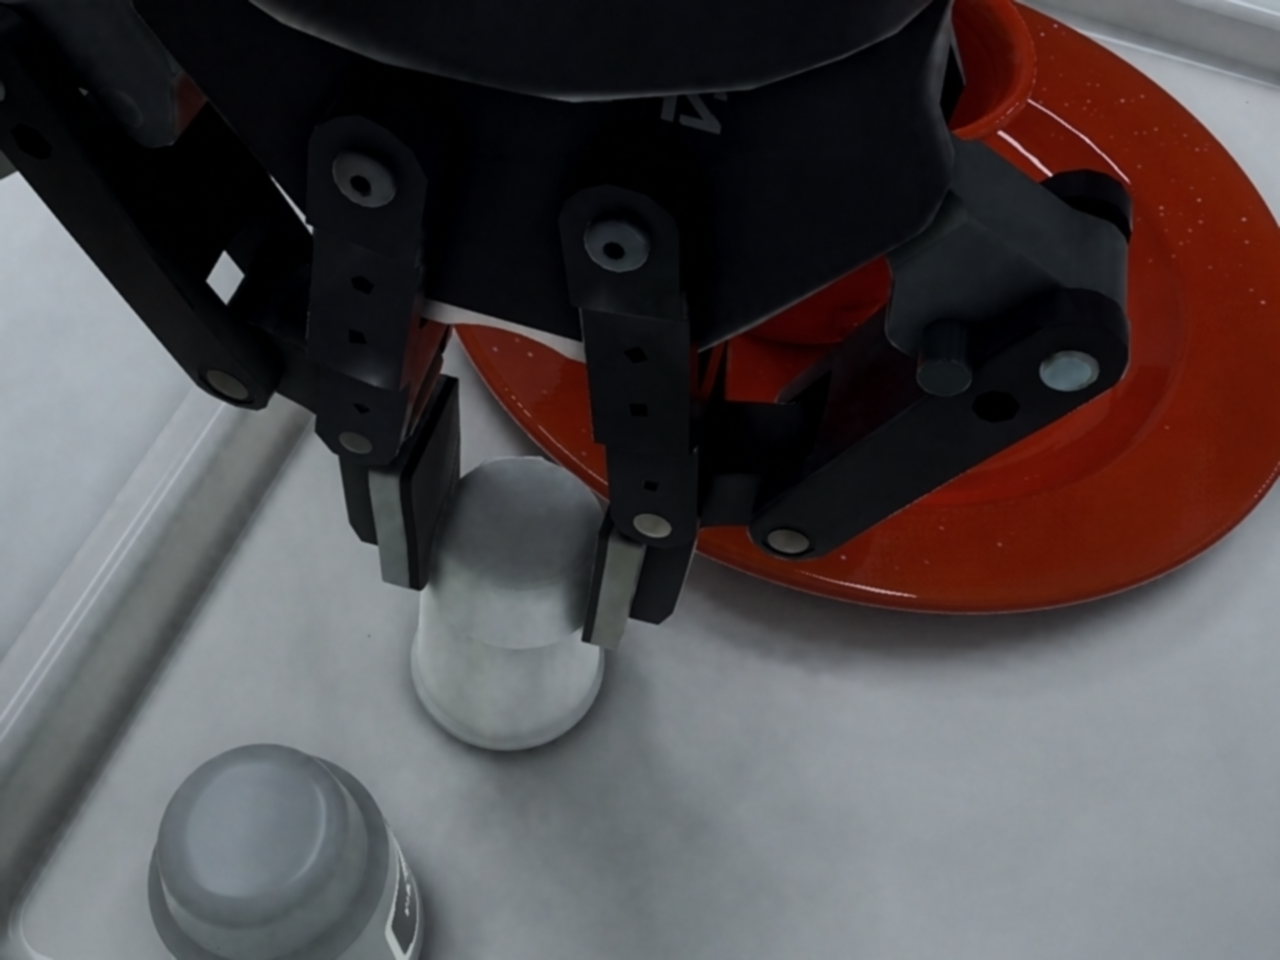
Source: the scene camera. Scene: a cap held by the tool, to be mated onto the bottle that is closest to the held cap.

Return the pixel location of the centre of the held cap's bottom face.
[518, 566]
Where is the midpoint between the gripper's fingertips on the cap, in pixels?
[515, 576]
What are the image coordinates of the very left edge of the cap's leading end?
[427, 561]
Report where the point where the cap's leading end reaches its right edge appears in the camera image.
[608, 571]
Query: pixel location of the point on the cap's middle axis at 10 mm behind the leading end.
[520, 537]
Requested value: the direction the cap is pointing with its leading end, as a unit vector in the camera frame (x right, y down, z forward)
[-0.12, 0.56, 0.82]
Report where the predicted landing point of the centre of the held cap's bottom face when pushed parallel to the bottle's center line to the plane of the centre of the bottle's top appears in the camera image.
[518, 578]
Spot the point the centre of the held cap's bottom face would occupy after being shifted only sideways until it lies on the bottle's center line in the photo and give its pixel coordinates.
[517, 497]
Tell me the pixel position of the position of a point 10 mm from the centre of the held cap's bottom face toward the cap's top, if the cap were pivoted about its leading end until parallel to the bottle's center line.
[520, 537]
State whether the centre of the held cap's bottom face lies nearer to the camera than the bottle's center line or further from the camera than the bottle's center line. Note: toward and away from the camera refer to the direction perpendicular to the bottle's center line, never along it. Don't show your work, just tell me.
Nearer
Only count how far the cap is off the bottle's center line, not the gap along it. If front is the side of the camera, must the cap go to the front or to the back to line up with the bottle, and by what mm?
To the back, 14 mm.
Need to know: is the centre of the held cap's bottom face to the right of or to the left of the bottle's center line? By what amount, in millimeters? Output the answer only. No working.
1 mm right
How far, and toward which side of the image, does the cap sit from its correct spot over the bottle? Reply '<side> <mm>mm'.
right 1mm
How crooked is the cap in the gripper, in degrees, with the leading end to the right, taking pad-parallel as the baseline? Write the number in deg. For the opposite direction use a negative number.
0
